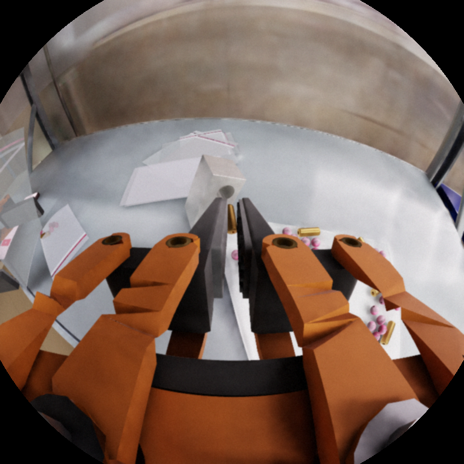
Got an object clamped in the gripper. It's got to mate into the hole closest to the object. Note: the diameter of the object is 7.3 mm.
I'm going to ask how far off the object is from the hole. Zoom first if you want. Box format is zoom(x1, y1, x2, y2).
zoom(180, 150, 280, 250)
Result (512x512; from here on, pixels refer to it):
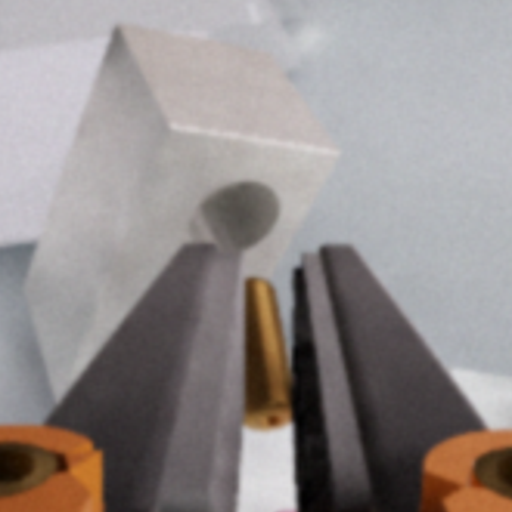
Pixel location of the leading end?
(247, 290)
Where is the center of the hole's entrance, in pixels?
(235, 219)
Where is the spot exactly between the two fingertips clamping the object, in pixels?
(268, 337)
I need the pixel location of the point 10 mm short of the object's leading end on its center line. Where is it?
(258, 355)
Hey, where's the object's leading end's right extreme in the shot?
(274, 282)
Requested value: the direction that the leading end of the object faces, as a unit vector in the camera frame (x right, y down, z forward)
[-0.15, -0.89, 0.43]
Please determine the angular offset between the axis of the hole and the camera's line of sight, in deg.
46 degrees
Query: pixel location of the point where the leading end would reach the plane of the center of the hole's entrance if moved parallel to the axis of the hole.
(223, 243)
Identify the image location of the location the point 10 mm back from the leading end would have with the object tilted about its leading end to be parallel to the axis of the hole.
(274, 344)
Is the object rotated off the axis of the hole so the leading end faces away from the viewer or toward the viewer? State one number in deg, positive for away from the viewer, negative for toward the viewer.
-5
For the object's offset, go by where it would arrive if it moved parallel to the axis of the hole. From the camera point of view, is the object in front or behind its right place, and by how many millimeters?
Behind, 3.3 mm
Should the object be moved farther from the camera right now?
No
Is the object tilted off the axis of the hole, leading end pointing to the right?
yes
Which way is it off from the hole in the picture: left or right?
Left
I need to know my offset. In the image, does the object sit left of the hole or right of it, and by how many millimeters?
Left of it, 2.9 mm
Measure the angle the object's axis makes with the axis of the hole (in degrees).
15 degrees
